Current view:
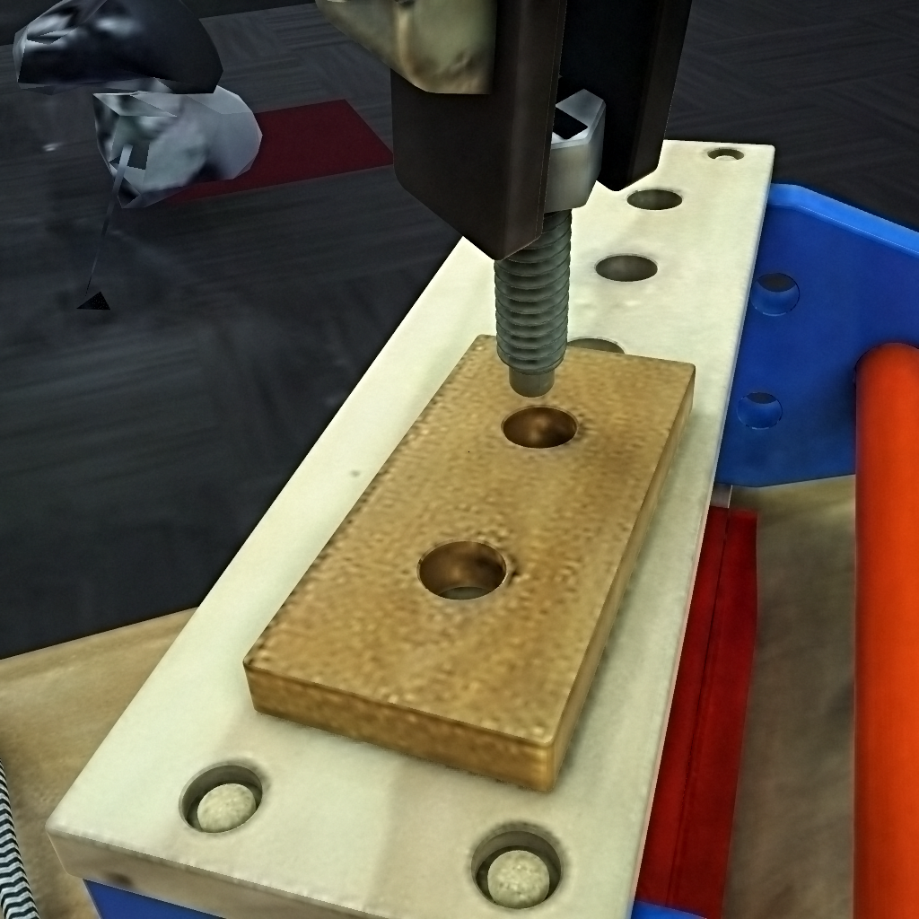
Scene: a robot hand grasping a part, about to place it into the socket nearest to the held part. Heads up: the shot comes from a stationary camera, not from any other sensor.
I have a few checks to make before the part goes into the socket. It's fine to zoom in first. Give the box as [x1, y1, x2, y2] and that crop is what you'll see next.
[370, 70, 750, 450]
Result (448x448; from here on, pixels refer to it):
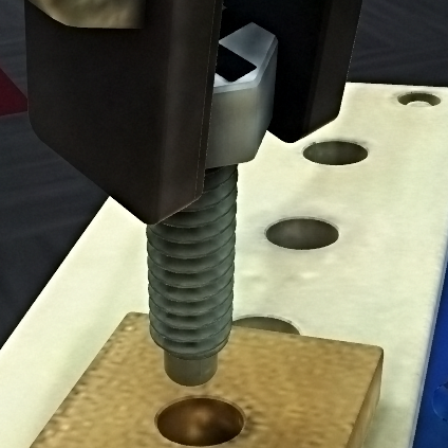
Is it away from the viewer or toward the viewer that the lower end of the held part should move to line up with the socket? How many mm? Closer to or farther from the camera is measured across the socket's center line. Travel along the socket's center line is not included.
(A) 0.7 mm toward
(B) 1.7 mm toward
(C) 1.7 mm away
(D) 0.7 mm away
B
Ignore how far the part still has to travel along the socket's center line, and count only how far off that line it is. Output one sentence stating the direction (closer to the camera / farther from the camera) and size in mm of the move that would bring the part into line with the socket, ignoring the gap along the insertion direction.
Move it 1.7 mm closer to the camera.
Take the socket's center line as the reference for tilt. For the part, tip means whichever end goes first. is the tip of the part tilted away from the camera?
yes
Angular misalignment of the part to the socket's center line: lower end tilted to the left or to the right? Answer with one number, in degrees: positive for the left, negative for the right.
1
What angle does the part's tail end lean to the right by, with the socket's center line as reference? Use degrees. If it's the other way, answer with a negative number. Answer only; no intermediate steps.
1
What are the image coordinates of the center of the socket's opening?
x=200, y=420
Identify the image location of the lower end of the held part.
x=190, y=368
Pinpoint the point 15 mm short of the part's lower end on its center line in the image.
x=190, y=289
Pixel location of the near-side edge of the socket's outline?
x=200, y=445
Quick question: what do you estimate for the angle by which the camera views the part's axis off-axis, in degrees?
42
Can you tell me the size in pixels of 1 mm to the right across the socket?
7.1
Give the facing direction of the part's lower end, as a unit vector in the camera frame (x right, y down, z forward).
[0.05, 0.61, 0.79]
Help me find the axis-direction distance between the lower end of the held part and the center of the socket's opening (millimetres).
7.5
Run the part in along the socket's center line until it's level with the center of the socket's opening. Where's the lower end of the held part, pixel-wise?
x=191, y=413
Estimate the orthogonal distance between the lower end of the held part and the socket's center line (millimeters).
2.1
